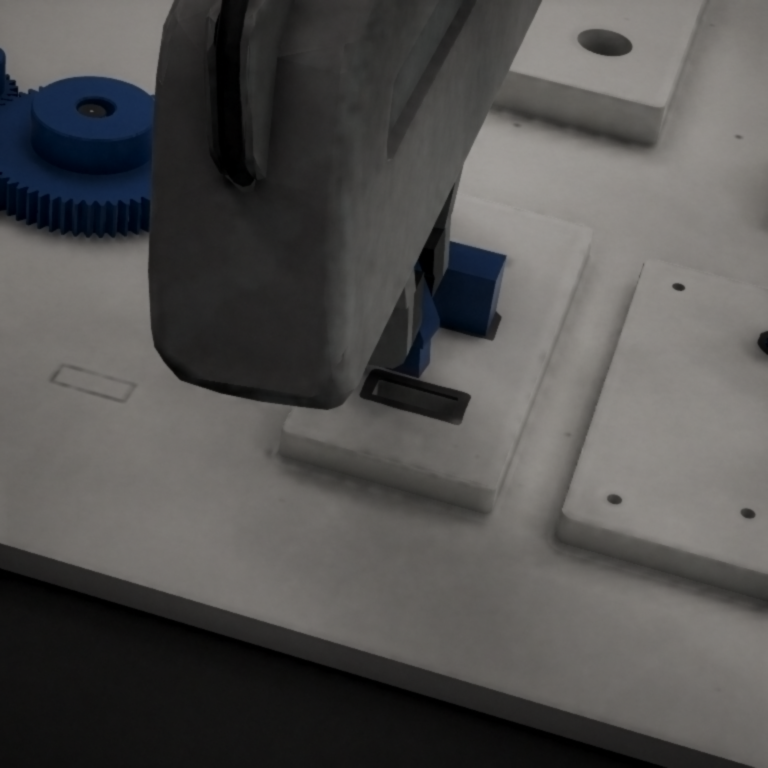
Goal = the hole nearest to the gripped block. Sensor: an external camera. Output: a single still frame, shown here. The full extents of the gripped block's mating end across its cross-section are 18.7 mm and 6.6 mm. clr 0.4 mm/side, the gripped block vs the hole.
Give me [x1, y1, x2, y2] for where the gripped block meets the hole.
[240, 250, 480, 490]
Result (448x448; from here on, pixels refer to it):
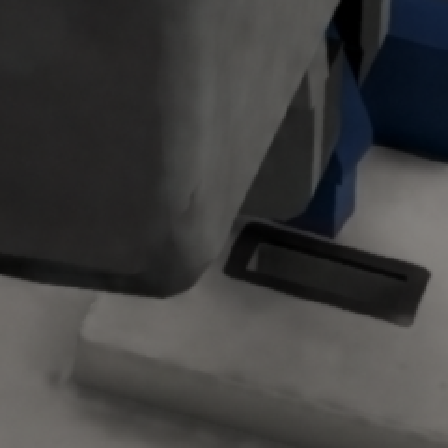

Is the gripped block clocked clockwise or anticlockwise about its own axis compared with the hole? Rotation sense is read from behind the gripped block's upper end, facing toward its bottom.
Clockwise

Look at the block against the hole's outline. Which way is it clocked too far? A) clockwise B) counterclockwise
A

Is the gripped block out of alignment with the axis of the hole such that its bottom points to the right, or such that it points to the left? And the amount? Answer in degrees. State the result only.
Right, 6°

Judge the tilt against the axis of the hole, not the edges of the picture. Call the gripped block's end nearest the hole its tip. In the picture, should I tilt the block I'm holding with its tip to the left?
Yes

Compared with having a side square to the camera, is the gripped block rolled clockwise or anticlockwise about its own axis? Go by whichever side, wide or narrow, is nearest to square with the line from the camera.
Clockwise

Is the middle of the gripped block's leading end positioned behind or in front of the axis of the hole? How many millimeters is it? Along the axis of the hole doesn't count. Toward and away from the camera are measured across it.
Behind, 6.6 mm

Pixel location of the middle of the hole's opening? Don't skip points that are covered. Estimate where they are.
(326, 272)

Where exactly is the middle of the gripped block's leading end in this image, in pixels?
(275, 205)

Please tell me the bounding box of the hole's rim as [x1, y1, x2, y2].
[243, 235, 409, 310]

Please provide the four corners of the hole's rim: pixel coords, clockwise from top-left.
(260, 235), (409, 276), (394, 310), (243, 268)

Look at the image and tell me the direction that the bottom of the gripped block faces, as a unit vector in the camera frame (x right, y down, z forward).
[-0.03, 0.79, 0.61]

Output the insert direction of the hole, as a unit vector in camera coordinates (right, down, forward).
[-0.12, 0.78, 0.61]

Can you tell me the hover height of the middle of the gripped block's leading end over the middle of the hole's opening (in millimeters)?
4.1 mm

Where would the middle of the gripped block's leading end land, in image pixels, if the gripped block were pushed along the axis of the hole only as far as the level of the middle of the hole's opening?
(271, 230)
